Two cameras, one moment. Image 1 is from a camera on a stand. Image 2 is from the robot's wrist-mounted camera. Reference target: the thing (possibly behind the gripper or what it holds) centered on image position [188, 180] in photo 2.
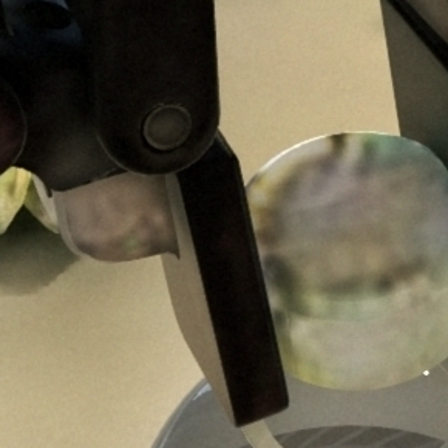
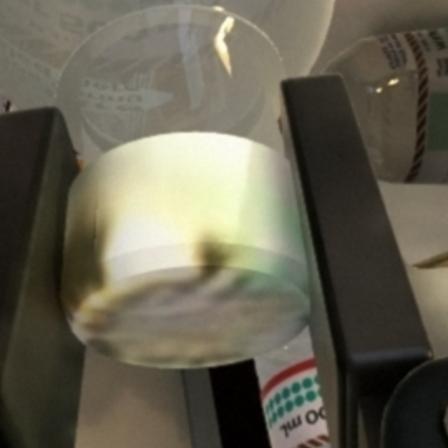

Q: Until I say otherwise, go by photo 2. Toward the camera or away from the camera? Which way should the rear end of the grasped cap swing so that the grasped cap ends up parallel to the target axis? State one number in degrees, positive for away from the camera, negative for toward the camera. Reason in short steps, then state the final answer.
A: Leading end at (189, 207)
10 mm back along its center line: (192, 287)
If it were straight, that would be at (202, 282)
The difference has a component of 3.6 px away from the camera
At about 5.08 px/mm, that's 3.6 / 5.08 = 0.7 mm
Its rear end leans asin(0.7 / 10) = 4° that way, so its leading end points toward the camera
Answer: -4
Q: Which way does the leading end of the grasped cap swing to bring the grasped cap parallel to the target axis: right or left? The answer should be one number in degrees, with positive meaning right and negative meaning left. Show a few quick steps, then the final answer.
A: Leading end at (189, 207)
10 mm back along its center line: (192, 287)
If it were straight, that would be at (202, 282)
The difference has a component of 11.2 px left
At about 9.58 px/mm, that's 11.2 / 9.58 = 1.2 mm
Its rear end leans asin(1.2 / 10) = 7° that way, so its leading end points right
Answer: -7
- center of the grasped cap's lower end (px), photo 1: (360, 293)
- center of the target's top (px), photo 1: (363, 314)
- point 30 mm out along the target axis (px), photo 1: (370, 118)
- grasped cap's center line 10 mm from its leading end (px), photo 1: (355, 237)
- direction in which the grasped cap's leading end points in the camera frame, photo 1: [0.04, 0.64, 0.77]
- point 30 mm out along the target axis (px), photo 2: (236, 436)
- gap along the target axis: 3.8 mm
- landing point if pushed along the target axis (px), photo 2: (184, 181)
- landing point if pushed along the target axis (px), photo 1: (359, 316)
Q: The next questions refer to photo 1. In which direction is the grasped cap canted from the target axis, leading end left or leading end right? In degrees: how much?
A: right, 4°
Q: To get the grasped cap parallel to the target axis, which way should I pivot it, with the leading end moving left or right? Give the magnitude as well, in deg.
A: left, 4°
